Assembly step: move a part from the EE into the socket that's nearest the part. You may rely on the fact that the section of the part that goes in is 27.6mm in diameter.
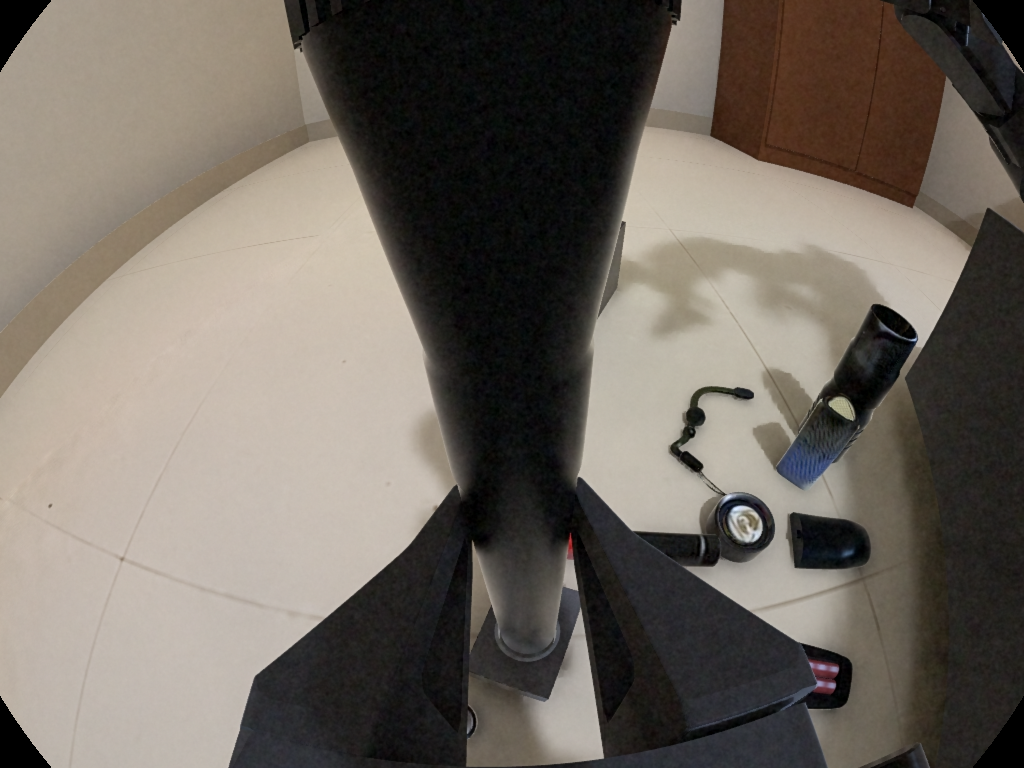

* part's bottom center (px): (527, 628)
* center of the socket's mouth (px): (527, 630)
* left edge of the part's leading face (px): (500, 629)
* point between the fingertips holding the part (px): (519, 497)
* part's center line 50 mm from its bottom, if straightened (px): (530, 602)
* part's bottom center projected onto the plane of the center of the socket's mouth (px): (527, 630)
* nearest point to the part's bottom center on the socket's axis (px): (527, 629)
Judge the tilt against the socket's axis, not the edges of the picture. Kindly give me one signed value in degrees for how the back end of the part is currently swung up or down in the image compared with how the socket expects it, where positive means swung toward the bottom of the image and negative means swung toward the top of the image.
-3°
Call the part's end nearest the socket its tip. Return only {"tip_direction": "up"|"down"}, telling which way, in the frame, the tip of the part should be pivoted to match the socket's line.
{"tip_direction": "up"}
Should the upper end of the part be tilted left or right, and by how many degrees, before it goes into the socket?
Right, 2 degrees
